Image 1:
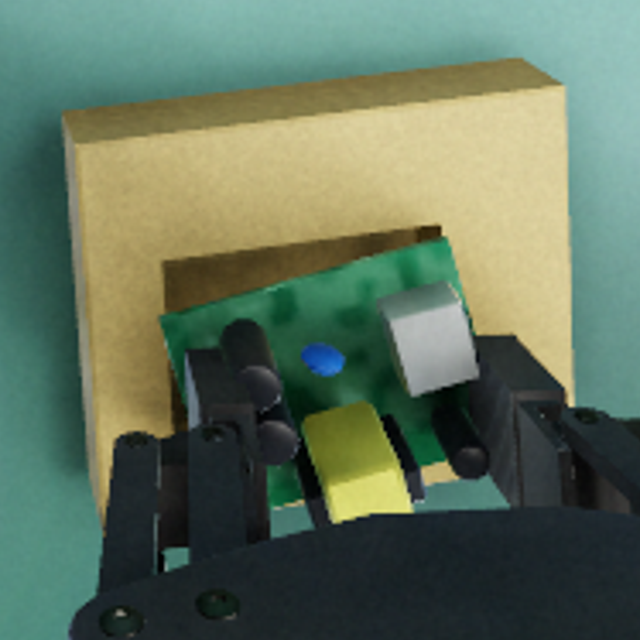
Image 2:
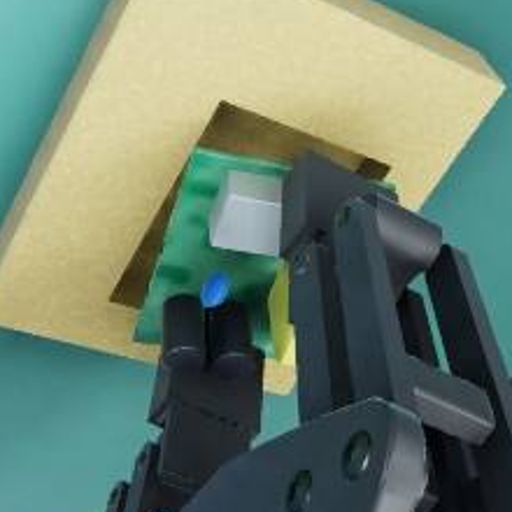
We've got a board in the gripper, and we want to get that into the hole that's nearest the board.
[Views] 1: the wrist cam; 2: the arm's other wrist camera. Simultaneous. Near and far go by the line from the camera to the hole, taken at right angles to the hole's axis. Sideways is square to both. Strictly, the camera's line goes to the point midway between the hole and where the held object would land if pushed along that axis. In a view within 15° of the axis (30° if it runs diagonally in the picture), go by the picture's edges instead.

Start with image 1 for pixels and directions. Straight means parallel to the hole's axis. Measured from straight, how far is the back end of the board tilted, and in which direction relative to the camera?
4.6°, toward the camera
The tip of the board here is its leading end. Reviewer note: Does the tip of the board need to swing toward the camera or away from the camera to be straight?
The tip needs to swing 4.6° toward the camera.
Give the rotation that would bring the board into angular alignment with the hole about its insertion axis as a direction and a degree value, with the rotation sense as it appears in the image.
clockwise 12.3 deg
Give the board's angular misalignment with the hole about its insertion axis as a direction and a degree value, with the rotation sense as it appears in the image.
anticlockwise 12.3 deg
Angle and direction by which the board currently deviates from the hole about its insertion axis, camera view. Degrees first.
12.3° counterclockwise
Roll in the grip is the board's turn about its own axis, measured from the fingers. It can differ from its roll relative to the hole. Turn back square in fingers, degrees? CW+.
+13.5°
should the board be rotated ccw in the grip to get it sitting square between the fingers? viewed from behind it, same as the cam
no
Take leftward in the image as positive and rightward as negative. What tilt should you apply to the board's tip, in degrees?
5.6°
